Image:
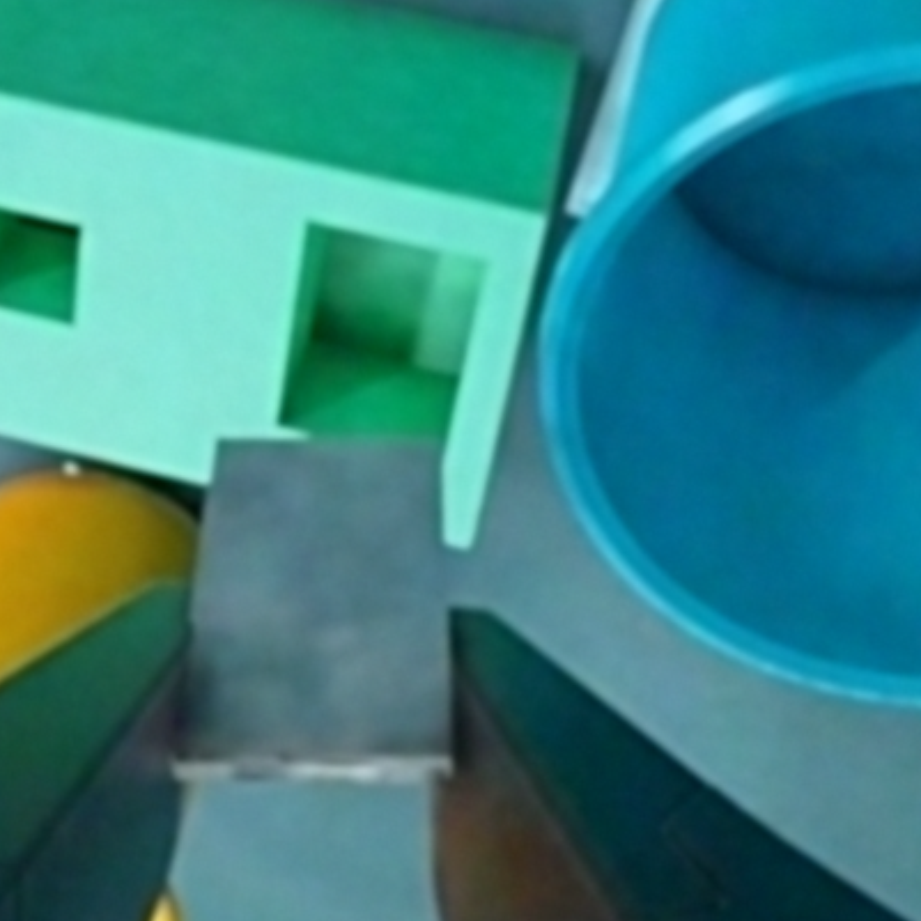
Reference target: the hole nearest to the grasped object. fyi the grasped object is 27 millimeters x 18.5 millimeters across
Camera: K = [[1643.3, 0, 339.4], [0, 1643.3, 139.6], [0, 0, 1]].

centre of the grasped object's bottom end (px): (332, 550)
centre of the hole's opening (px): (376, 347)
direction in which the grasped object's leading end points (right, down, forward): [0.04, -0.56, 0.83]
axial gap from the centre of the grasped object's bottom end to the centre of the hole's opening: 42.1 mm
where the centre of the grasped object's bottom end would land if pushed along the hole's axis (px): (412, 289)
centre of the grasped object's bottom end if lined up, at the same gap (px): (290, 614)

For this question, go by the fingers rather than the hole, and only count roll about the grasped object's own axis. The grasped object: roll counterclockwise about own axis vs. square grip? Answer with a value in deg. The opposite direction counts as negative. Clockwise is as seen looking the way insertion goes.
5

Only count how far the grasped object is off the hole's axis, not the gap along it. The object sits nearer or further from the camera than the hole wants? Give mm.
Nearer, 8.7 mm.

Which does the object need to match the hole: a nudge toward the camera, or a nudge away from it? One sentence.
It needs a nudge away from the camera.

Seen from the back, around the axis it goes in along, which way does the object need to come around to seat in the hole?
Clockwise

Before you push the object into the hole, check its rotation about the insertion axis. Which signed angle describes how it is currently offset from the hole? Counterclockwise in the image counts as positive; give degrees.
+8°

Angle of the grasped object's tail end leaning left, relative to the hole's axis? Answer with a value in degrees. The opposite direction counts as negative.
-11

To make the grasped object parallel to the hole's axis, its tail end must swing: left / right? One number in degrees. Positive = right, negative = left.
-11

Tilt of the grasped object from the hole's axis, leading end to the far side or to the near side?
near side

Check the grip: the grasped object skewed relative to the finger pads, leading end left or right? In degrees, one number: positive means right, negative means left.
0
